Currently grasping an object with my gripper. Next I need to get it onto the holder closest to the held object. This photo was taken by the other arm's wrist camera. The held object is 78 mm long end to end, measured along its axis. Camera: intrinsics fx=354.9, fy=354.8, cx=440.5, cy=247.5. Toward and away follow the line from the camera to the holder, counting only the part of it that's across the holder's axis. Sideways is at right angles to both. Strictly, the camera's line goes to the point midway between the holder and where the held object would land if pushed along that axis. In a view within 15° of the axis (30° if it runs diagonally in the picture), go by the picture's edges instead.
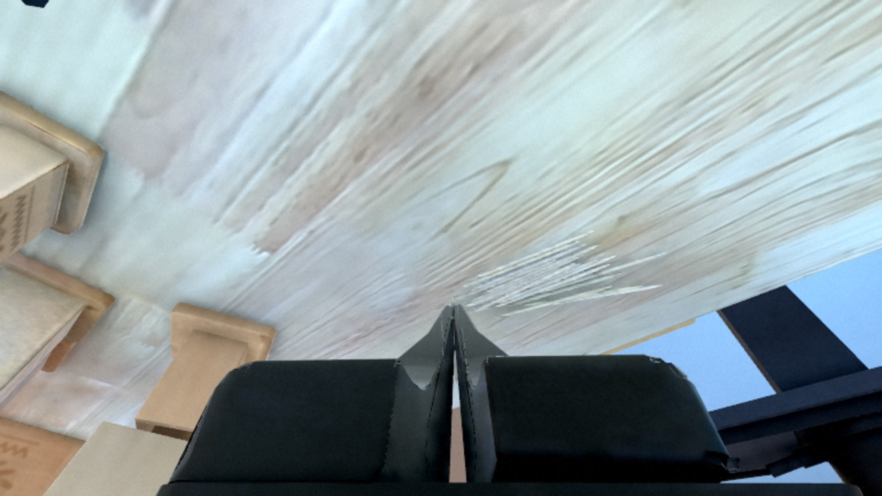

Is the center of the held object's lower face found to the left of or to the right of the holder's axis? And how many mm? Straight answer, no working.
4.4 mm left

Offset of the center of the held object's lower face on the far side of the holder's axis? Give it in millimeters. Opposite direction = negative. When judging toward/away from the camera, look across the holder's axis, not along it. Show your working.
Leading end at (153, 448), holder at (170, 436)
Gap along the axis ≈ 4.5 mm
Pushed straight on, it lands at (158, 438)
Its miss has a component of 5.5 px further from the camera
Scale that way ≈ 0.72 px/mm
Offset = 5.5 / 0.72 = 7.6 mm
Answer: 7.6

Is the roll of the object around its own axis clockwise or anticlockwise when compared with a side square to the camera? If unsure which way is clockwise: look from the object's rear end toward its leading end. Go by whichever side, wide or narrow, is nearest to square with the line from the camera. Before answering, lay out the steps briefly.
Across its leading end, its midline runs from (106, 437) to (197, 458)
Square to the camera, that would run from (106, 434) to (196, 460)
So it's rolled about 11° anticlockwise
Answer: anticlockwise

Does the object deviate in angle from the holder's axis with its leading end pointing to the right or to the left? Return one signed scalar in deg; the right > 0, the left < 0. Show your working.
Leading end at (153, 448)
10 mm back along its center line: (139, 470)
If it were straight, that would be at (140, 470)
The difference has a component of 1.4 px to the left
At about 2.37 px/mm, that's 1.4 / 2.37 = 0.6 mm
Its rear end leans asin(0.6 / 10) = 3° that way, so its leading end points to the right
Answer: 3

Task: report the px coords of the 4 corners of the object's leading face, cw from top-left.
(101, 420), (200, 443), (195, 471), (109, 452)

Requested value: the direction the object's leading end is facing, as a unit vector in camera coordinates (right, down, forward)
[0.06, -0.62, 0.78]
